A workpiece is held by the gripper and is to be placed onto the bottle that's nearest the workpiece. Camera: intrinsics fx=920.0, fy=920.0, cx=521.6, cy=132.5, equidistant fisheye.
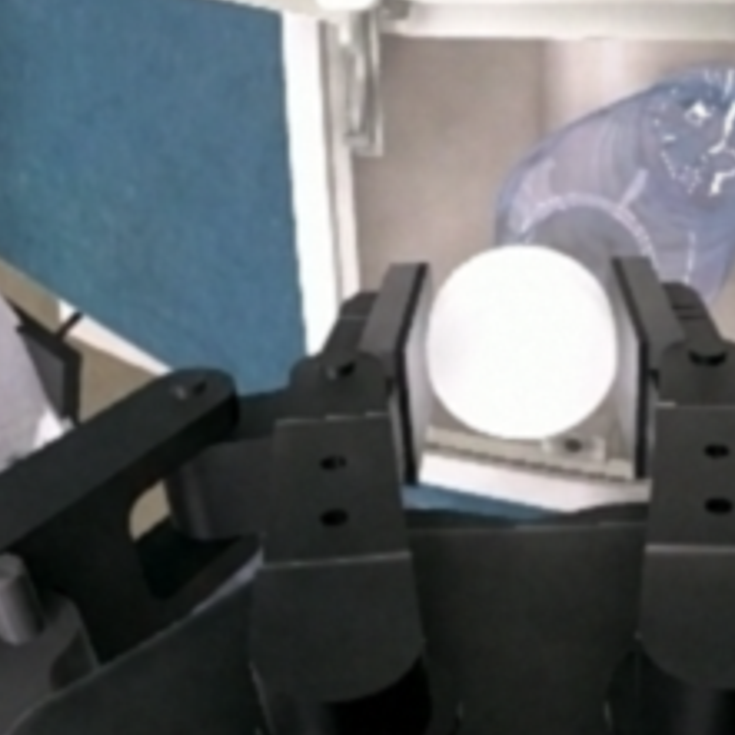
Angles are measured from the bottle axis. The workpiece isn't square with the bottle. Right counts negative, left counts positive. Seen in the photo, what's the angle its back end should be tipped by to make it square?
22°
